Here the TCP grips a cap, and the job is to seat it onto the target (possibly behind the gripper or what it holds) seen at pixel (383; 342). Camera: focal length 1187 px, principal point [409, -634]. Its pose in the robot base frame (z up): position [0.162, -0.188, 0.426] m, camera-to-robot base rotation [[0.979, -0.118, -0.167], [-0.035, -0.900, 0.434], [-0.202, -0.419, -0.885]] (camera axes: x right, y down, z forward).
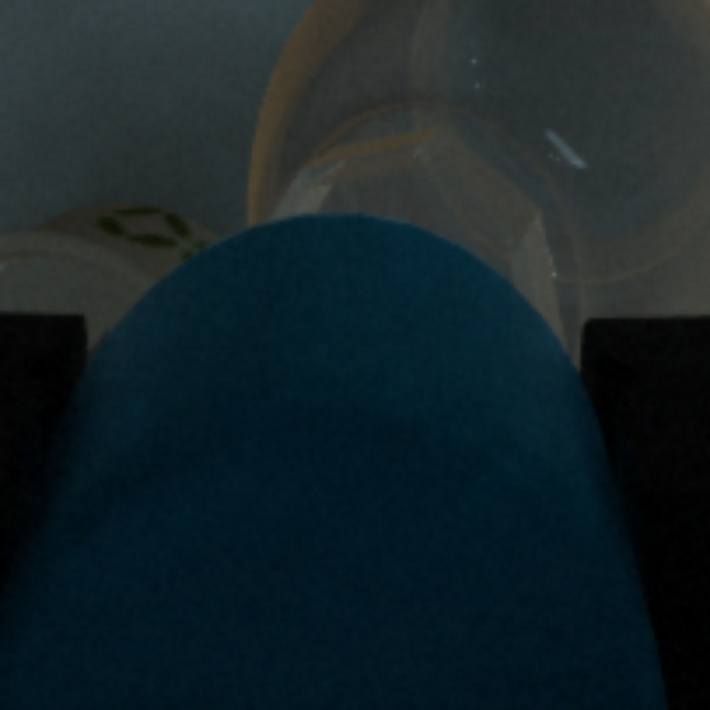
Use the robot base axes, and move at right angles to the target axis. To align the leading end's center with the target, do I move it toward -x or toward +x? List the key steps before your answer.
Move to the right ≈ -2.9 mm, along [1.00, -0.04, 0.00]
Move toward the bottom of the picture ≈ -0.4 mm, along [-0.04, -1.00, 0.00]
x: -2.9 × 1.0 + -0.4 × -0.04 = -2.9 mm
=> -x
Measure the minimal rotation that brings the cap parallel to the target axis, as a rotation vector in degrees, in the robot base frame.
[-19, -13, 0]
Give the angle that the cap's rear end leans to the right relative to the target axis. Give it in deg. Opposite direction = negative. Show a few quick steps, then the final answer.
Leading end at [328, 503]
10 mm back along its center line: [322, 680]
If it were straight, that would be at [273, 593]
The difference has a component of 46.9 px to the right
At about 20.54 px/mm, that's 46.9 / 20.54 = 2.3 mm
Its rear end leans asin(2.3 / 10) = 13° that way, so its leading end points to the left
=> 13
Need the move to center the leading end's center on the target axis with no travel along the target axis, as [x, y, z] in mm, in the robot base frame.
[-2.9, 0.5, 0.0]
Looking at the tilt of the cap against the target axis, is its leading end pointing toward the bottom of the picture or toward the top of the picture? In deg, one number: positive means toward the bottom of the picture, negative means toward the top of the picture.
-18
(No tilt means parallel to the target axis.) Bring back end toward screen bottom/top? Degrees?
Toward screen top, 18°
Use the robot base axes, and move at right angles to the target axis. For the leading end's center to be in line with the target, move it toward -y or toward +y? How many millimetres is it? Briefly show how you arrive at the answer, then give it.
Move to the right ≈ -2.9 mm, along [1.00, -0.04, 0.00]
Move toward the bottom of the picture ≈ -0.4 mm, along [-0.04, -1.00, 0.00]
y: -2.9 × -0.04 + -0.4 × -1.0 = 0.5 mm
=> +y, 0.5 mm
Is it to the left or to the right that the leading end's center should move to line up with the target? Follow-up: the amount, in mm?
left, 2.9 mm
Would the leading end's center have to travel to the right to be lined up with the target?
no
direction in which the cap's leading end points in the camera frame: [-0.04, 0.12, 0.99]
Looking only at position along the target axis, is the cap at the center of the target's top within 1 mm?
no
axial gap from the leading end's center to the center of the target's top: 26.4 mm
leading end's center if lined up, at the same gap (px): [278, 489]
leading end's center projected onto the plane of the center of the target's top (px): [421, 351]
